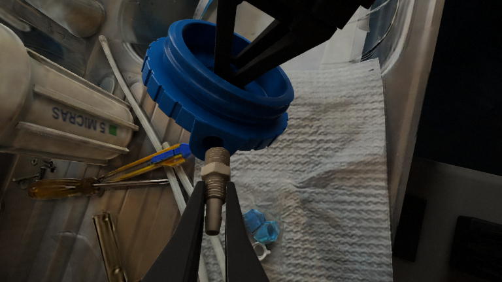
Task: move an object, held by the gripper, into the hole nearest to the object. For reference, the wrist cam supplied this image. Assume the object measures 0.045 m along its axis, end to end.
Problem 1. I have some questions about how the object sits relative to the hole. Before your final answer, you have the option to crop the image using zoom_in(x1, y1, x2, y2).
zoom_in(140, 90, 300, 250)
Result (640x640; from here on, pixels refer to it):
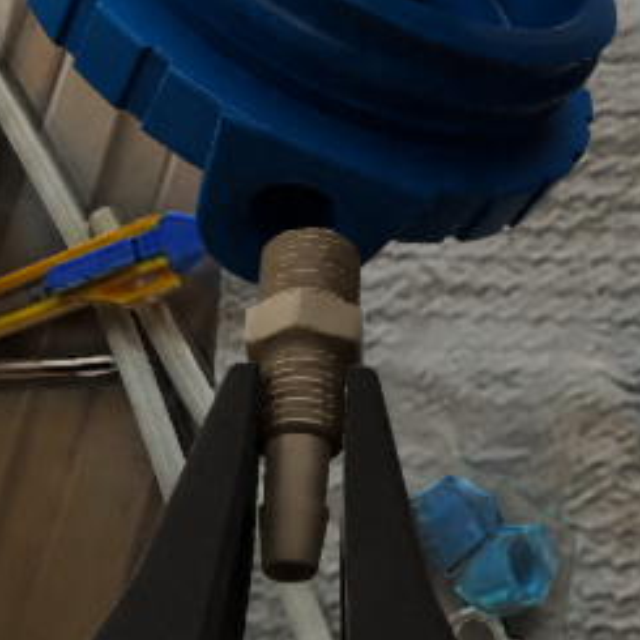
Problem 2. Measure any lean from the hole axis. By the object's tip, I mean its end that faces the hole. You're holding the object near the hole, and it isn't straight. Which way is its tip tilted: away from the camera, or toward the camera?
toward
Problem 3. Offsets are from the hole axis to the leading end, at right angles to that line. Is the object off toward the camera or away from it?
toward
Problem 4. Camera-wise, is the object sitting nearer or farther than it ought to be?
nearer
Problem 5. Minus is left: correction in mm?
-3.3 mm
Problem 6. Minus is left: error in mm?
3.3 mm
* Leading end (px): (311, 256)
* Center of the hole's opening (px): (290, 226)
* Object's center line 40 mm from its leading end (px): (292, 535)
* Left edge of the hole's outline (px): (231, 222)
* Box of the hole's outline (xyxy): [231, 182, 348, 268]
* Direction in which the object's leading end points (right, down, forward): [-0.02, -0.75, 0.66]
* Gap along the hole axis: 14.5 mm
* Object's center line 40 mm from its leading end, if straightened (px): (298, 510)
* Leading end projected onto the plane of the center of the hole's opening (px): (315, 187)
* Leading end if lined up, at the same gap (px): (285, 296)
